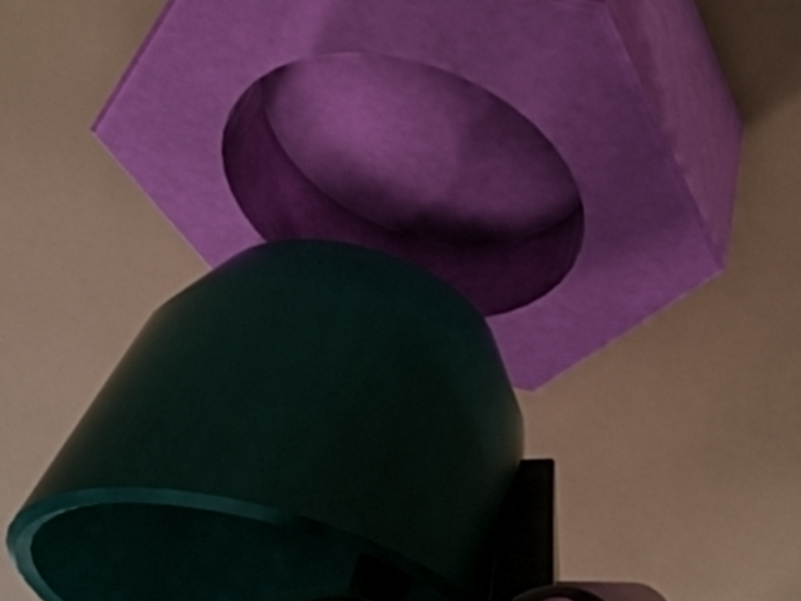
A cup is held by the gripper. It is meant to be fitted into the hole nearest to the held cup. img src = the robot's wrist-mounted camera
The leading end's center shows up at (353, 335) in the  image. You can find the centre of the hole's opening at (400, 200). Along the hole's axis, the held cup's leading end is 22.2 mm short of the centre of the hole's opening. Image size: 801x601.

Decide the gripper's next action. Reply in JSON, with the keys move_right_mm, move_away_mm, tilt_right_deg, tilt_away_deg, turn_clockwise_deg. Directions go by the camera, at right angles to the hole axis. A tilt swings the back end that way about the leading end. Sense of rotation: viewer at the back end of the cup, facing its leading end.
{"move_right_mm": -0.5, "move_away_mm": -6.7, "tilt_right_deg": -2, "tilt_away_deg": -1, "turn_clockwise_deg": 0}
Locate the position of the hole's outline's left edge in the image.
(222, 133)
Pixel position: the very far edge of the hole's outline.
(362, 302)
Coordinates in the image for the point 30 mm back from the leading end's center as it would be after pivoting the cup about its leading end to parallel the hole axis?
(286, 512)
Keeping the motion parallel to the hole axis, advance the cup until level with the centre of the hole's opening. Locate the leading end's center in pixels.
(393, 227)
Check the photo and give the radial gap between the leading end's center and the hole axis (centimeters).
0.68 cm
